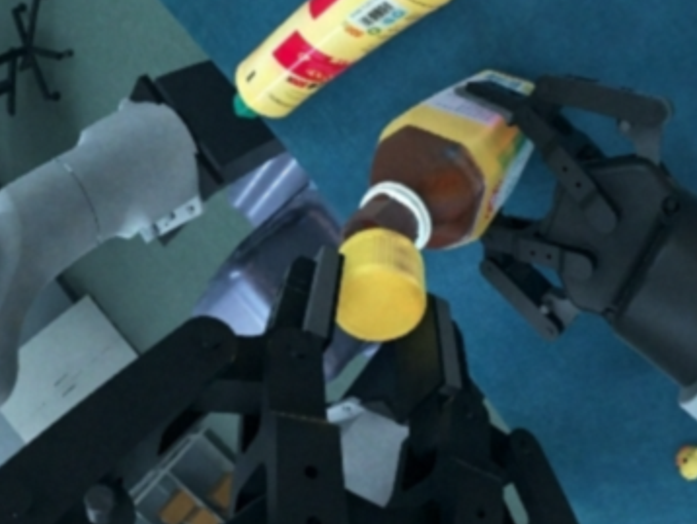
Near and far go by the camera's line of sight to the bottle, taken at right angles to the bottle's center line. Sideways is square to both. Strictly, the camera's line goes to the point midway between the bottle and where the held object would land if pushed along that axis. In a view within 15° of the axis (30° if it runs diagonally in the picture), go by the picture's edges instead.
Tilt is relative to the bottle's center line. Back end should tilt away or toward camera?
away
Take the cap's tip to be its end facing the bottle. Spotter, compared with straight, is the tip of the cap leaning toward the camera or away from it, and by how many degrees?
Away from the camera, 16.2°
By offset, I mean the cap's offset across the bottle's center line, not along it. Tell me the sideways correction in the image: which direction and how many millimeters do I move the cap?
Left, 7.2 mm
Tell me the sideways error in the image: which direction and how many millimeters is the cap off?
Right, 7.2 mm
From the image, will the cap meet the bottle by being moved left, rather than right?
Yes
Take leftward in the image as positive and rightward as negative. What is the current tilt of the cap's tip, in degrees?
21.4°
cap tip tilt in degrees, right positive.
-21.4
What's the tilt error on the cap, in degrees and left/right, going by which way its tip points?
21.4° left
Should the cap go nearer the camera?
No
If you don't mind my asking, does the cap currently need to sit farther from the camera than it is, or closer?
farther
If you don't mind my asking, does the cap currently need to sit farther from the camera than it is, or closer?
farther
